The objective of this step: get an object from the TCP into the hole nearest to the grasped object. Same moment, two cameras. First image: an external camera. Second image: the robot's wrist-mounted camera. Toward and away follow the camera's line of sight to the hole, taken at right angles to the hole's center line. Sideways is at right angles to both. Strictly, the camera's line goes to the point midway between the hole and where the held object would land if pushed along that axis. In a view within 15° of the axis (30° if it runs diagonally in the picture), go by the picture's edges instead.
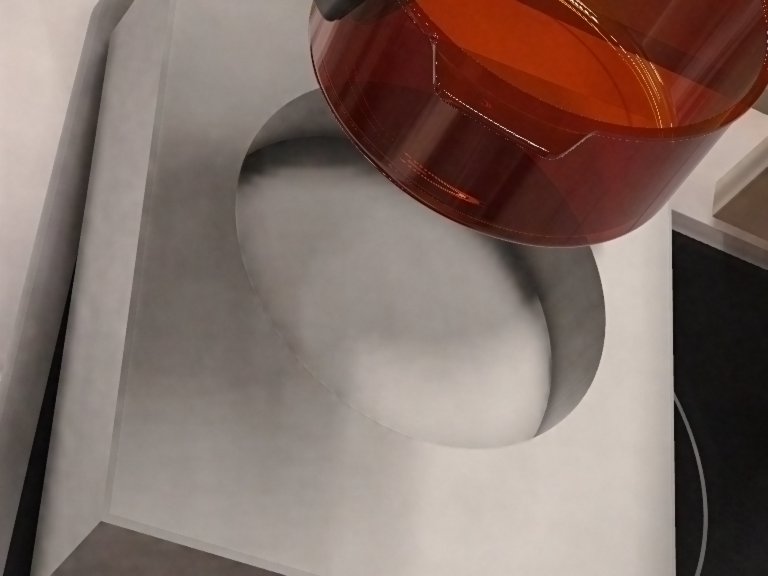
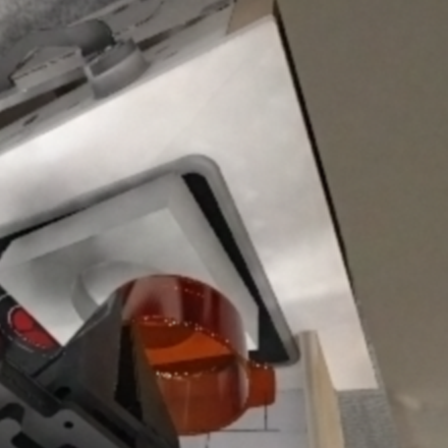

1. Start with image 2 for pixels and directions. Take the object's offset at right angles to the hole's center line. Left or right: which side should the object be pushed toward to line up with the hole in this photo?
left

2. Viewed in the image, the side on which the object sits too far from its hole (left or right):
Right

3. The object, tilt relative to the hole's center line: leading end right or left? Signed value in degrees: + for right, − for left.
-1

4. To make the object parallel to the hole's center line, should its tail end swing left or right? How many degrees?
Left, 1°

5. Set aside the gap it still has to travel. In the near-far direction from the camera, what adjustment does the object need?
Move it farther from the camera.

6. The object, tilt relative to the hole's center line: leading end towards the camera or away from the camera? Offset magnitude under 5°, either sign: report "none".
Away

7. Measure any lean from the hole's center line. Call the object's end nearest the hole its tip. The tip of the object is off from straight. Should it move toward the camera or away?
toward

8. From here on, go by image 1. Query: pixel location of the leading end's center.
(492, 94)

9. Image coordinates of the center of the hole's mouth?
(426, 259)

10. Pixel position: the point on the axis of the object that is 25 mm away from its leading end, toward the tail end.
(545, 9)

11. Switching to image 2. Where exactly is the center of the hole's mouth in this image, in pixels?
(133, 309)

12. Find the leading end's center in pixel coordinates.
(170, 329)

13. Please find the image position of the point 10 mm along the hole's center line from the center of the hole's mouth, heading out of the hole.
(130, 321)

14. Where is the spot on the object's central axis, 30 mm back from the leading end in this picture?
(164, 370)

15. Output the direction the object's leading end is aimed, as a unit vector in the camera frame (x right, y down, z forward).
[0.20, -0.57, 0.79]

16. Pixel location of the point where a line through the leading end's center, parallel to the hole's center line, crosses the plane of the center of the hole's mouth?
(175, 302)

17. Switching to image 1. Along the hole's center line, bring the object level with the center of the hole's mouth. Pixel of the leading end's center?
(443, 147)

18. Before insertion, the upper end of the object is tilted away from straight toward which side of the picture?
Left

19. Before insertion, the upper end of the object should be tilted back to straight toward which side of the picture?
Right
